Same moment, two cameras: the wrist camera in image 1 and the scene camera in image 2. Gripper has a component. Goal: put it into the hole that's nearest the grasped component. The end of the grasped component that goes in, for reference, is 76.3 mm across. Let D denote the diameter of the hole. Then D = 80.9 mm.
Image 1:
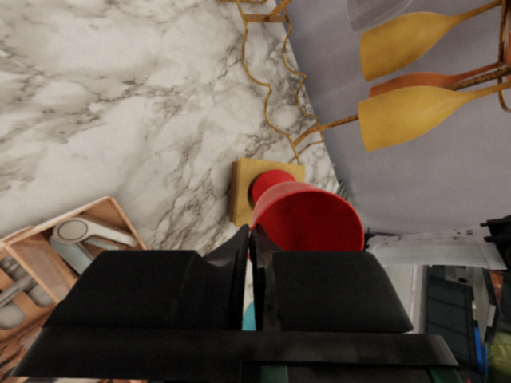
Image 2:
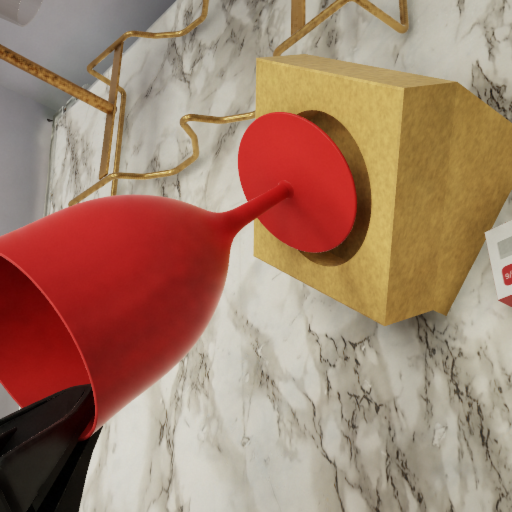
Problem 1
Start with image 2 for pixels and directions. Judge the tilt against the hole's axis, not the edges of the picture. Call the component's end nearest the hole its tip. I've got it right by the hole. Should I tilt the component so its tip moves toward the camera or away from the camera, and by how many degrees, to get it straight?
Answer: Tip toward the camera, 9°
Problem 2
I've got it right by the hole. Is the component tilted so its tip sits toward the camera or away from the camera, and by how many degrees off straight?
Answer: Tip away from the camera, 9°
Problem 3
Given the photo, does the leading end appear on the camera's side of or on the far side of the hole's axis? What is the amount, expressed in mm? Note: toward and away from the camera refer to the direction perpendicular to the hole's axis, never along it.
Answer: 3 mm to the far side
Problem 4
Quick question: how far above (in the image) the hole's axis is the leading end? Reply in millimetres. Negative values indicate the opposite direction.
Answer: 5
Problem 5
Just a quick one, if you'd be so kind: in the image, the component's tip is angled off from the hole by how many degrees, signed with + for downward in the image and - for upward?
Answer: -14°
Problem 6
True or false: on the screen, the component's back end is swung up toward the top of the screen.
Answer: False
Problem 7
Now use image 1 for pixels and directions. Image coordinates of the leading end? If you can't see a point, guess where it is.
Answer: (275, 192)
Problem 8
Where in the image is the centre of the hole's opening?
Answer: (270, 195)
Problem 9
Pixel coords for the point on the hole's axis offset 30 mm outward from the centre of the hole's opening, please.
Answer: (277, 195)
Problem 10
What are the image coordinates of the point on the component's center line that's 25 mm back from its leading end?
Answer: (277, 196)
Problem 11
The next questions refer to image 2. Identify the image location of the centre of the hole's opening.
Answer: (317, 189)
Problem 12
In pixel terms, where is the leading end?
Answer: (295, 183)
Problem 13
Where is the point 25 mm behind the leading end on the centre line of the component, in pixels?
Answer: (264, 202)
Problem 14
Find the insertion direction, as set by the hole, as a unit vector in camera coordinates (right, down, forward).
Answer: [0.82, -0.20, 0.54]
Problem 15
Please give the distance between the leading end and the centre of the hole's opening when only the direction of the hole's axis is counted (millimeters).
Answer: 11
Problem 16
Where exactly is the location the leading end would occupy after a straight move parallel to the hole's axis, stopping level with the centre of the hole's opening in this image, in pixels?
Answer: (312, 180)
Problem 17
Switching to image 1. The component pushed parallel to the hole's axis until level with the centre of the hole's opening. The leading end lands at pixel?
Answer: (273, 192)
